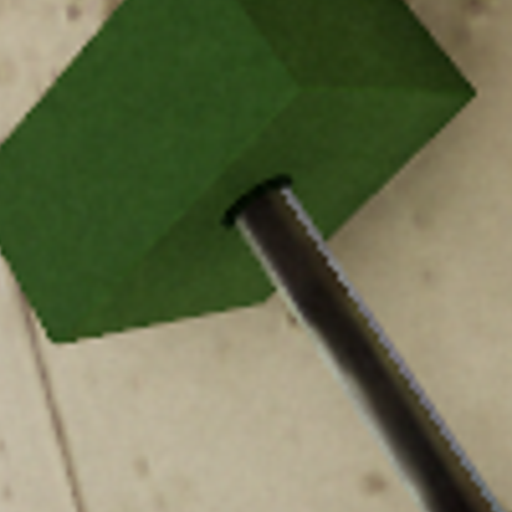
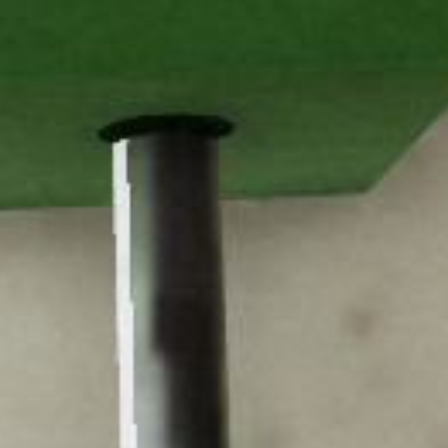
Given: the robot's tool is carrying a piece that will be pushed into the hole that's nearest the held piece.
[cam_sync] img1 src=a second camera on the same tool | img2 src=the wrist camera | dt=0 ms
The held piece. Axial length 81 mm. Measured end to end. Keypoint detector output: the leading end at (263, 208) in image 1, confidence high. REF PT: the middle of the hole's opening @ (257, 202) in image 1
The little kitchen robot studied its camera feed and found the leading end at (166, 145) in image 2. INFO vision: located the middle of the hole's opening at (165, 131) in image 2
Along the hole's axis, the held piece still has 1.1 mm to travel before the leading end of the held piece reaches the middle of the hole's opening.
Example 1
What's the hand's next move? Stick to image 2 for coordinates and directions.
It's lined up and straight, so push it straight in.
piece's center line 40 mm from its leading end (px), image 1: (427, 458)
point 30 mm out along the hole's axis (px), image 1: (378, 382)
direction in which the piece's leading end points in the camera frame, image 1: [-0.54, -0.73, 0.42]
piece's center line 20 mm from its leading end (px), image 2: (173, 379)
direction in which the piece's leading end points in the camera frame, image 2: [-0.03, -0.99, 0.13]
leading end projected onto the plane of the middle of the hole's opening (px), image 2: (165, 133)
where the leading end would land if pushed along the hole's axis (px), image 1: (259, 201)
